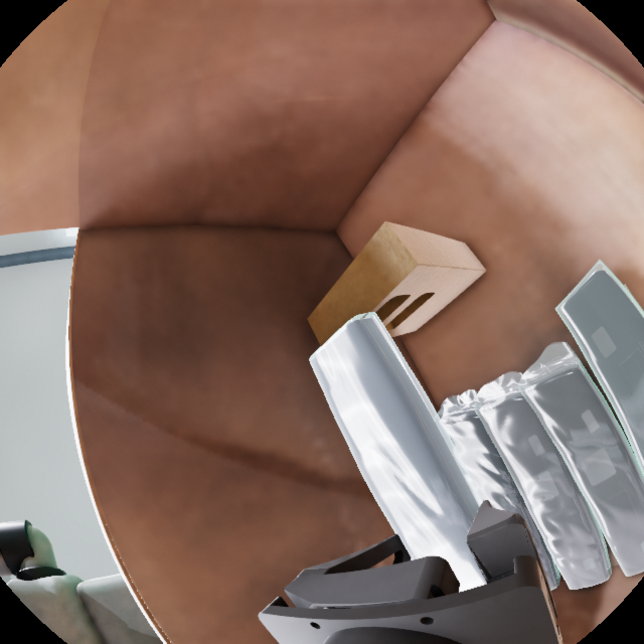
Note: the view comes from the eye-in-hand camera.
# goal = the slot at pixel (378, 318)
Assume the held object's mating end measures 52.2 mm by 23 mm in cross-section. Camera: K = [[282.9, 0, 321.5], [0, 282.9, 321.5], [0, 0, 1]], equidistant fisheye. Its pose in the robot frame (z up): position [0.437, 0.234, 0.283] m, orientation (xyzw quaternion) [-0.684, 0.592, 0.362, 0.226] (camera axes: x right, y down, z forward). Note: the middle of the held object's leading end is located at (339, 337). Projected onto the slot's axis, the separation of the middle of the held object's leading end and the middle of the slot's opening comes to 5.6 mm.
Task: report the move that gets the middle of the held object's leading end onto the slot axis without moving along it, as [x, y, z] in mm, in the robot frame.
[3.7, -3.7, -37.5]

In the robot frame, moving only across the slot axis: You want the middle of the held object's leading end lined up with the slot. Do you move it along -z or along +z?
-z

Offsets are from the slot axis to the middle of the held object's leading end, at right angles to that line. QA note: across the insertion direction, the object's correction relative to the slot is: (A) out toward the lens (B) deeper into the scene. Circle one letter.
B

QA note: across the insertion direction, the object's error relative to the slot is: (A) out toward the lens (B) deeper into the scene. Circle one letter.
A

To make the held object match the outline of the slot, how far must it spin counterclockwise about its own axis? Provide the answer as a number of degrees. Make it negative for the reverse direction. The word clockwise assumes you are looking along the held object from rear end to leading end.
5.3

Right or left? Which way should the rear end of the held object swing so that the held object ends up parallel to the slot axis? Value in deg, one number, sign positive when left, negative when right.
1.3

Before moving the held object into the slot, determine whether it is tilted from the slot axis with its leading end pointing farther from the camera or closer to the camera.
closer

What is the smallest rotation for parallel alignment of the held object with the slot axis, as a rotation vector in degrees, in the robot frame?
[-1, 1, 0]

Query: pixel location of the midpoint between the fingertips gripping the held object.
(446, 525)

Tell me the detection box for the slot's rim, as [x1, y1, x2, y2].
[350, 294, 410, 339]

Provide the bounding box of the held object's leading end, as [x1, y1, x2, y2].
[308, 311, 375, 359]

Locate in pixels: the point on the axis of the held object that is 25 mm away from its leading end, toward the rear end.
(359, 372)

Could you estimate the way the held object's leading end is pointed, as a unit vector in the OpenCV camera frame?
[-0.46, -0.82, 0.34]

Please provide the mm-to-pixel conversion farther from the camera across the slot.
0.4

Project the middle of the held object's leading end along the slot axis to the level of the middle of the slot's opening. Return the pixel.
(335, 329)
